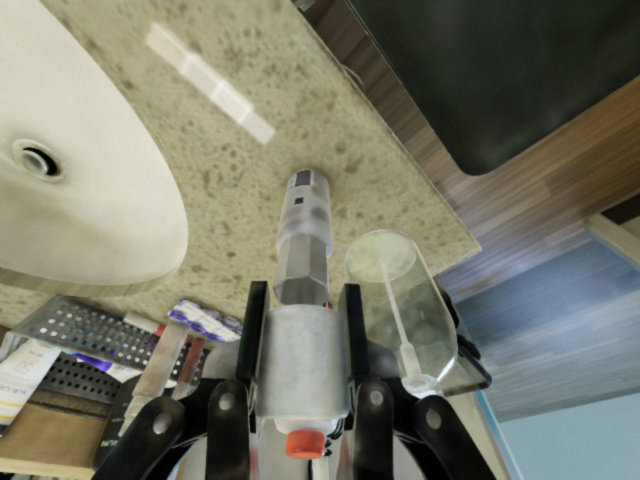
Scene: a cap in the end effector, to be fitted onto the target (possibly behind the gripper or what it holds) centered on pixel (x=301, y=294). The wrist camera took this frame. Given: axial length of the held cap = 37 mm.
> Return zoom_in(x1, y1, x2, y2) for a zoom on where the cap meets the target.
zoom_in(170, 190, 460, 480)
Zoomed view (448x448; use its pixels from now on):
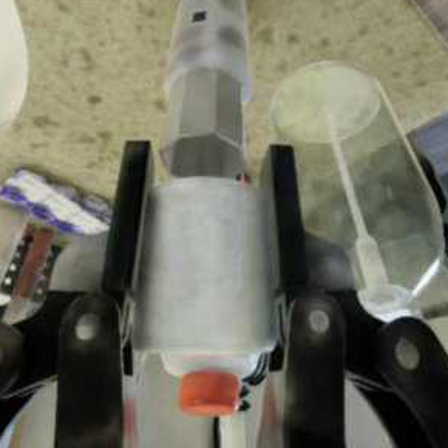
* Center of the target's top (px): [203, 161]
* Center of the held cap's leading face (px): [207, 198]
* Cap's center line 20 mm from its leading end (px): [204, 273]
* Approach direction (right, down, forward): [0.00, -0.64, 0.77]
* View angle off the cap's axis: 69.8°
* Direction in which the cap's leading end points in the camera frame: [0.00, -0.79, 0.61]
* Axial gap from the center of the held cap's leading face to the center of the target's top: 18.4 mm
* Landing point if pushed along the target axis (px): [209, 148]
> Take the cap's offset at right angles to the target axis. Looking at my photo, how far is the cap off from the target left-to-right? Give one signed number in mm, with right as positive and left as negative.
+1.8 mm
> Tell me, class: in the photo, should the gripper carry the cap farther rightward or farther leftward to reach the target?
It should carry it farther leftward.
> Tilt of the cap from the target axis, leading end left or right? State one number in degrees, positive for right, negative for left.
-0.9
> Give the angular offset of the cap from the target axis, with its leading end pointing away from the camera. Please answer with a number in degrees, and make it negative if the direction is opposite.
-13.0
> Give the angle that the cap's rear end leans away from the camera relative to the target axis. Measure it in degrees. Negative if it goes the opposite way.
13.0
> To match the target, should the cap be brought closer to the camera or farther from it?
Farther
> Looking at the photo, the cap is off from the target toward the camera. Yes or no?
Yes
